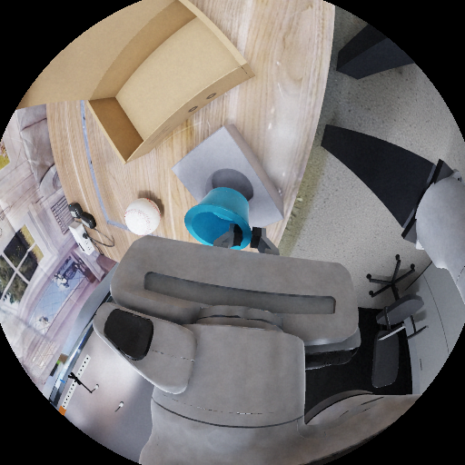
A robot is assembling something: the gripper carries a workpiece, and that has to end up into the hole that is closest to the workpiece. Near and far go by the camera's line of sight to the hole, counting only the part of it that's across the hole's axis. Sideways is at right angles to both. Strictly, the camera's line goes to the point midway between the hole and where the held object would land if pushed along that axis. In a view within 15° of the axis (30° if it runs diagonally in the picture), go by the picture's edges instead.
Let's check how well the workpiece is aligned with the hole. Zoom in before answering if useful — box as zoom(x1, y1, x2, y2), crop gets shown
zoom(170, 160, 280, 270)
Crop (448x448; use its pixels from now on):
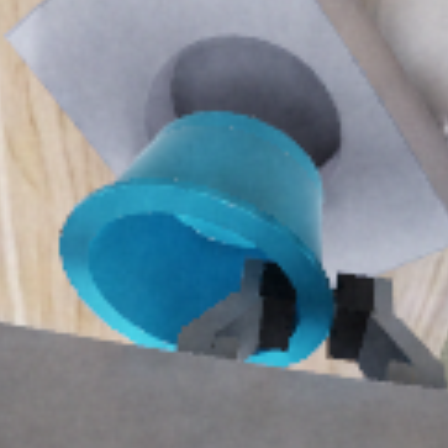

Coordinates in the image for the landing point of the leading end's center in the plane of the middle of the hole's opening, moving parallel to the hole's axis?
[250, 154]

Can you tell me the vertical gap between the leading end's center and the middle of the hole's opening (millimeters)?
19.5 mm

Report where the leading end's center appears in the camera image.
[233, 183]

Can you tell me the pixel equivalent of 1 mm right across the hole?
3.1

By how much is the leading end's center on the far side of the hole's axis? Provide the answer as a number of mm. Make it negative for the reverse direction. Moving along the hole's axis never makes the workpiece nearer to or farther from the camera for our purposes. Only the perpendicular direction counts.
+5.4

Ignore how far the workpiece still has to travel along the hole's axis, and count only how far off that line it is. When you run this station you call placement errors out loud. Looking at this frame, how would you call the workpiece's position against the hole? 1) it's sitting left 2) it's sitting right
2

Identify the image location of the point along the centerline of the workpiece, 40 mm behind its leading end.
[193, 285]

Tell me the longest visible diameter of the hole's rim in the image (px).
203 px

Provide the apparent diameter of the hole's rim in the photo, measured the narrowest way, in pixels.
176 px

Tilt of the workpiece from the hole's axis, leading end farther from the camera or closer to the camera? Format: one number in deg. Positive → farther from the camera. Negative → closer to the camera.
-12

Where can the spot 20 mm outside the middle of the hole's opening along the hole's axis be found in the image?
[222, 160]

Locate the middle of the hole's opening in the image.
[240, 132]
